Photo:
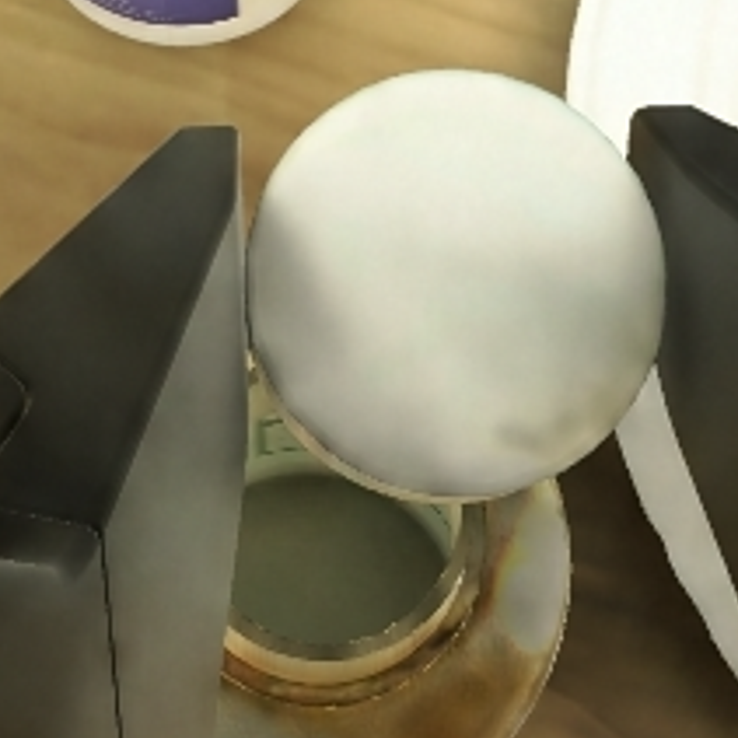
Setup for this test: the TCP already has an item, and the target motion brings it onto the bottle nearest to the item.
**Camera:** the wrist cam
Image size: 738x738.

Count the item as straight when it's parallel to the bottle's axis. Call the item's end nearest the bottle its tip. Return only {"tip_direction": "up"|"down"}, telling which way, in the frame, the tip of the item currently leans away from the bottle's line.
{"tip_direction": "up"}

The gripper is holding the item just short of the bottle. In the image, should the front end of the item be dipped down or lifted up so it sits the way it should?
down

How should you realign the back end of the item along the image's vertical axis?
Tilt it up

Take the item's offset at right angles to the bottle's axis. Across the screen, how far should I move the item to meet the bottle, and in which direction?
8 mm to the left

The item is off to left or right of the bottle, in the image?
Right

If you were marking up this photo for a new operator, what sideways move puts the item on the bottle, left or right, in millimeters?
Left, 8 mm

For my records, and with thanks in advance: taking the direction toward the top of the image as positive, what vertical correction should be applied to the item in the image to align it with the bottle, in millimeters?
-11 mm

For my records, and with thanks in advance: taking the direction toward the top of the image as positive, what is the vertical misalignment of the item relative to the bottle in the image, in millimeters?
+11 mm
